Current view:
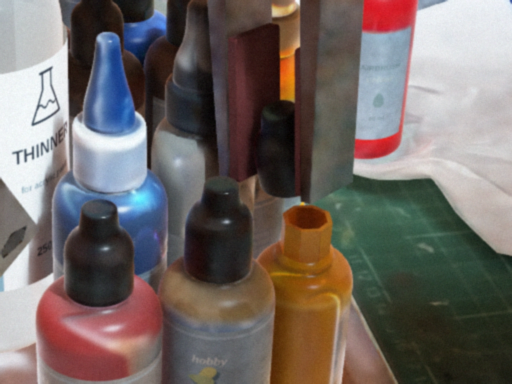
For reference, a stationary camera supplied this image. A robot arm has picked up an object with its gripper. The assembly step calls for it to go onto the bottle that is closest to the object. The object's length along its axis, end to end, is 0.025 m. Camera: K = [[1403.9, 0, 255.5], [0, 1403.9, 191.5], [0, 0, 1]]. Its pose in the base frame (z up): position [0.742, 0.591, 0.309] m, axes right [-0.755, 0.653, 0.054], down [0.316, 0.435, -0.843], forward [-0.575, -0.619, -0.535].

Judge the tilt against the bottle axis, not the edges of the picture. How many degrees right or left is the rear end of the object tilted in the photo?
13.2° left.
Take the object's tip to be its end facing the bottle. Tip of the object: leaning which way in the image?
Right
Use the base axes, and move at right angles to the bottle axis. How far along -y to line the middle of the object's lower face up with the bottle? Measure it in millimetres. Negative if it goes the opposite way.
-5.9
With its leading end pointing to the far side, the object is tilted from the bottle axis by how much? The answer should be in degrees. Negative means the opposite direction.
4.1
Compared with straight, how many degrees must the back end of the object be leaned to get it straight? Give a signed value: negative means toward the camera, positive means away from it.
+4.1°
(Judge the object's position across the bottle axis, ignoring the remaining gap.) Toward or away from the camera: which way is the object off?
Away from the camera
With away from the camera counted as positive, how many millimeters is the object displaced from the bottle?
3.0 mm
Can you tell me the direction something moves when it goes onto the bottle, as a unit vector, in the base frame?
[0.00, 0.00, -1.00]
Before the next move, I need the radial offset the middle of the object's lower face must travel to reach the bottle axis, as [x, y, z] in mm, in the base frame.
[-1.6, 5.9, 0.0]
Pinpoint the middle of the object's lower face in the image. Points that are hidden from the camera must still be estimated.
(292, 179)
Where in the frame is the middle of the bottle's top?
(307, 218)
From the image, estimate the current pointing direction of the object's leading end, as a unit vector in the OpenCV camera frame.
[0.18, 0.80, 0.57]
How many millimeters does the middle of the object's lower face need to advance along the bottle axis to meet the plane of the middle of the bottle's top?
11.2 mm
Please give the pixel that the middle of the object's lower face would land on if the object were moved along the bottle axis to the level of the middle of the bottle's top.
(290, 211)
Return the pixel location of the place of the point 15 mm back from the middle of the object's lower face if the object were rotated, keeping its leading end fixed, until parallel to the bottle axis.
(296, 134)
